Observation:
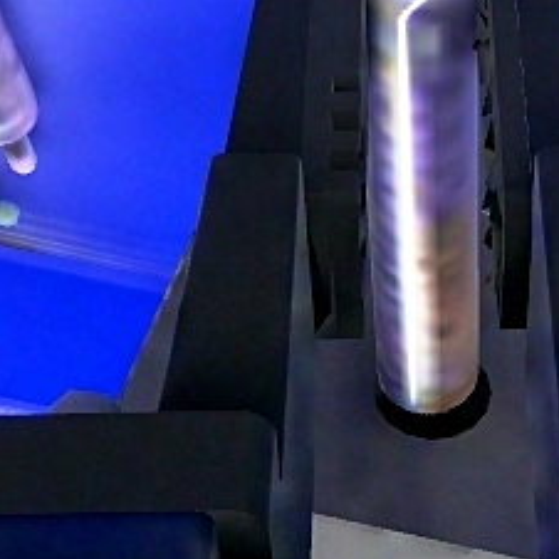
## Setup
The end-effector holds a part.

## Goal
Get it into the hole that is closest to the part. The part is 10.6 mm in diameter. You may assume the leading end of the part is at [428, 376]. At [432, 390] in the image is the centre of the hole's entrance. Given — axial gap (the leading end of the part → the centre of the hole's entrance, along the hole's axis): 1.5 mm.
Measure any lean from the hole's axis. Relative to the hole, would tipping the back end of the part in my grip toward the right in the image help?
Yes

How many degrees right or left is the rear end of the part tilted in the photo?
4° left.

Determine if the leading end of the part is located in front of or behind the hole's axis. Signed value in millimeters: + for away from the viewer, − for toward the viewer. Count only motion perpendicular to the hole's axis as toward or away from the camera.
0.6

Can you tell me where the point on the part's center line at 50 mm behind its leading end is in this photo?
[415, 14]

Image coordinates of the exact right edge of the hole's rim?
[491, 394]

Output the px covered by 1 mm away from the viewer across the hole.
7.5

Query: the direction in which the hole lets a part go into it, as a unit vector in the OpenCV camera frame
[-0.04, 0.77, 0.64]

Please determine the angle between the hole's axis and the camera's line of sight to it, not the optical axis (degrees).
38°

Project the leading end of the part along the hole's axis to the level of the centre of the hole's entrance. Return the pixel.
[427, 385]
